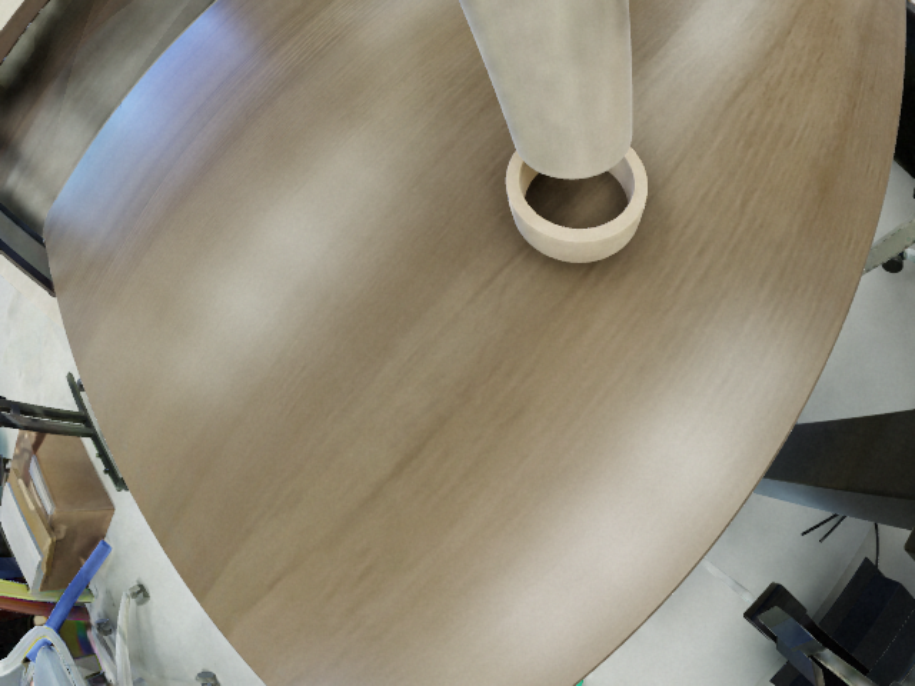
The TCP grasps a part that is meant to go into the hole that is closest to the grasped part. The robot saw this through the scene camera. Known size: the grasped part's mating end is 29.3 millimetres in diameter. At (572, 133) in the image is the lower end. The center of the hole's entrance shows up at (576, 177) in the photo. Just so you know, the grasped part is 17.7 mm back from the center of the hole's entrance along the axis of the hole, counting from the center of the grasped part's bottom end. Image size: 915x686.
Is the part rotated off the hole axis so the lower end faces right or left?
Right
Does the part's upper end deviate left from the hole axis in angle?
Yes
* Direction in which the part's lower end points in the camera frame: [0.31, 0.24, 0.92]
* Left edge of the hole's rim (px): (518, 175)
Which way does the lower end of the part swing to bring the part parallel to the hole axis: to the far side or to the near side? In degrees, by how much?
1.8 degrees to the far side
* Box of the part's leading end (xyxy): [514, 94, 631, 180]
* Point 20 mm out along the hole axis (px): (577, 132)
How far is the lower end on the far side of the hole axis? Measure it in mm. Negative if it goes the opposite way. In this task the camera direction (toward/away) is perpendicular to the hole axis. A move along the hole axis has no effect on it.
+1
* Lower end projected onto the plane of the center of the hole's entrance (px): (572, 173)
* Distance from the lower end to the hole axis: 2 mm
